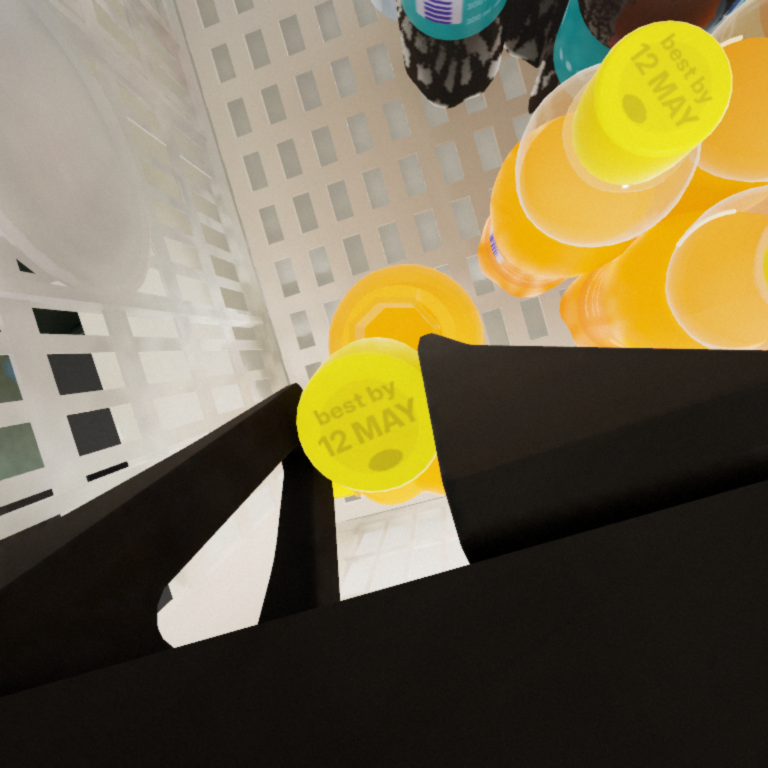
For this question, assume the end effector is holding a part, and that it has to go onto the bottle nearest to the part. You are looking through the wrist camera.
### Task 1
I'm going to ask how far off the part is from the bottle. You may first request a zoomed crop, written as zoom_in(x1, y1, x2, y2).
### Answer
zoom_in(250, 220, 560, 530)
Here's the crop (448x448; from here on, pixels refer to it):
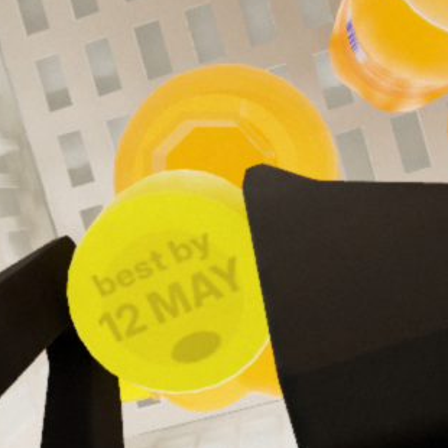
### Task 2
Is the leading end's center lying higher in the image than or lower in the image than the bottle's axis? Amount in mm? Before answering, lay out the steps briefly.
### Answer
Leading end at [184, 258], bottle at [207, 176]
Gap along the axis ≈ 9.0 mm
Pushed straight on, it lands at [191, 252]
Its miss has a component of 75.6 px down in the image
Scale that way ≈ 6.04 px/mm
Offset = 75.6 / 6.04 = 12.5 mm
Answer: 12.5 mm lower
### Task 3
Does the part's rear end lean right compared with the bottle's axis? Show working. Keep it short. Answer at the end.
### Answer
Leading end at [184, 258]
10 mm back along its center line: [178, 278]
If it were straight, that would be at [174, 266]
The difference has a component of 3.2 px right
At about 7.1 px/mm, that's 3.2 / 7.1 = 0.5 mm
Its rear end leans asin(0.5 / 10) = 3° that way, so its leading end points left
Answer: Yes
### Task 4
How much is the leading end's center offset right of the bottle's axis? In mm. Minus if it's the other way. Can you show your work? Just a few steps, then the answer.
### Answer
Leading end at [184, 258], bottle at [207, 176]
Gap along the axis ≈ 9.0 mm
Pushed straight on, it lands at [191, 252]
Its miss has a component of 15.4 px left
Scale that way ≈ 6.0 px/mm
Offset = 15.4 / 6.0 = 2.6 mm
Answer: -2.6
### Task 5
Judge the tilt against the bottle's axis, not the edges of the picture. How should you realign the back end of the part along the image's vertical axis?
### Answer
Tilt it up
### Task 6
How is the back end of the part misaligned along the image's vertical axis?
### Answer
Tilted down
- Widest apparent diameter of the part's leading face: 180 px
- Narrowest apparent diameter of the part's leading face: 171 px
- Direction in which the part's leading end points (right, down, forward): [0.08, -0.25, 0.97]
